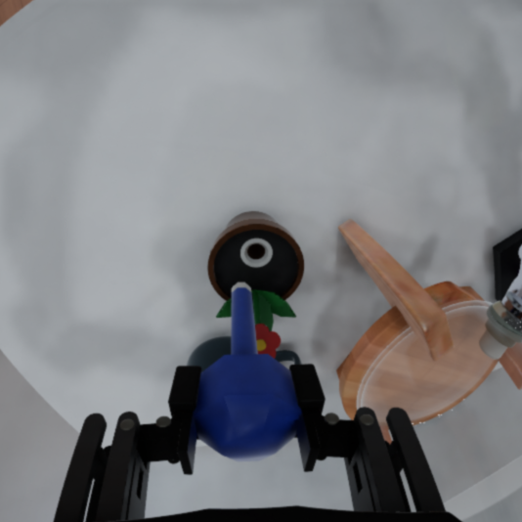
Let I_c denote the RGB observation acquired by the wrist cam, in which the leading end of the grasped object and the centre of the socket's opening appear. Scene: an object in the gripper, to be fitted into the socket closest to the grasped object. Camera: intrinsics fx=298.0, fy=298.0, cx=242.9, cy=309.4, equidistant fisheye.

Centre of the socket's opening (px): (256, 253)
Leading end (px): (241, 289)
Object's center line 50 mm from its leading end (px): (244, 356)
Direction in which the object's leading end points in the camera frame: [-0.03, -0.57, 0.82]
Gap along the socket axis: 53.9 mm
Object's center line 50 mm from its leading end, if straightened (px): (242, 357)
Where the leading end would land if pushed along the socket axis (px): (240, 247)
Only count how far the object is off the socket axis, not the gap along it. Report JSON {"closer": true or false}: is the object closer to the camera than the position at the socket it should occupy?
{"closer": true}
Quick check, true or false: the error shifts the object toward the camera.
True
